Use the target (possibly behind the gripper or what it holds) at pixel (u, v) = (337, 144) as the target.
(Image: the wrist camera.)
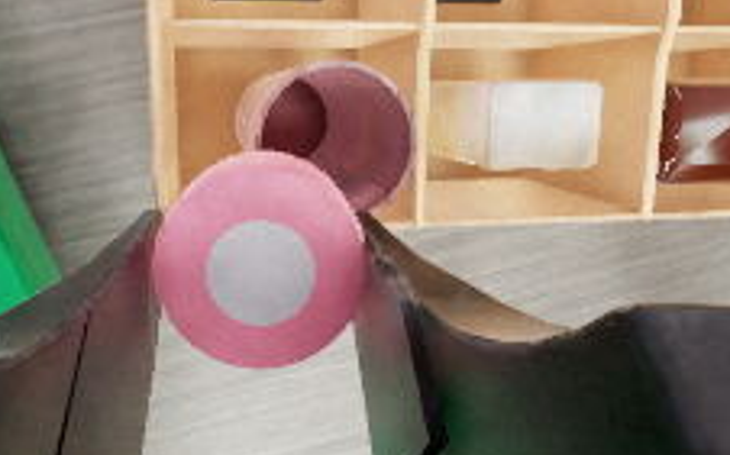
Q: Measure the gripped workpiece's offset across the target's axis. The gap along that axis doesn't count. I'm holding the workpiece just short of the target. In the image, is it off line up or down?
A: down
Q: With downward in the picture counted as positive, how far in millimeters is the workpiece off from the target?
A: +22.9 mm
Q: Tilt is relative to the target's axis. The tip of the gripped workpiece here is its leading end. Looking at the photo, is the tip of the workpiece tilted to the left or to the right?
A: To the right.
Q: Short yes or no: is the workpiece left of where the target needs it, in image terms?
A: Yes
